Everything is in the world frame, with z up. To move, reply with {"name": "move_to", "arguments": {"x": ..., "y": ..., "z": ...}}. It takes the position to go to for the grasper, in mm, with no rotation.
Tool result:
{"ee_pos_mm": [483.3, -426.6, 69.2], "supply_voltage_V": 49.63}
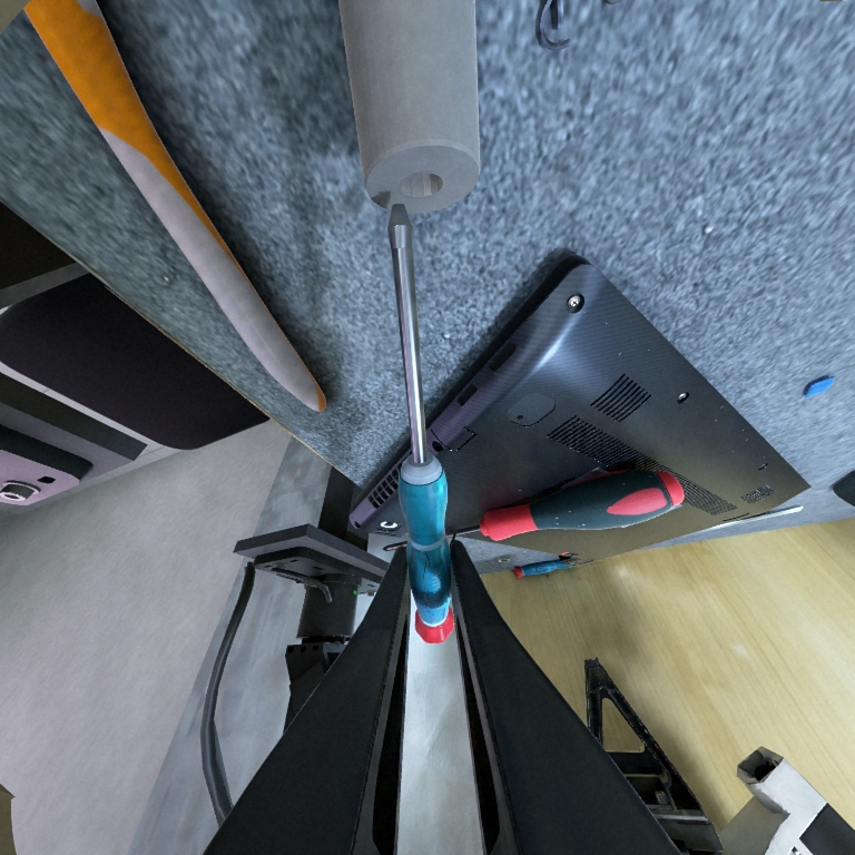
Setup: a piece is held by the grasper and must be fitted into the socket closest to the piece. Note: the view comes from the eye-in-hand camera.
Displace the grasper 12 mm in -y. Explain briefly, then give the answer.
Now at [483.3, -426.6, 69.2]
Move by [0.0, -12.0, 0.0]
x: 483.3 + 0.0 = 483.3
y: -426.6 - 12.0 = -438.6
z: 69.2 + 0.0 = 69.2
=> {"name": "move_to", "arguments": {"x": 483.3, "y": -438.6, "z": 69.2}}
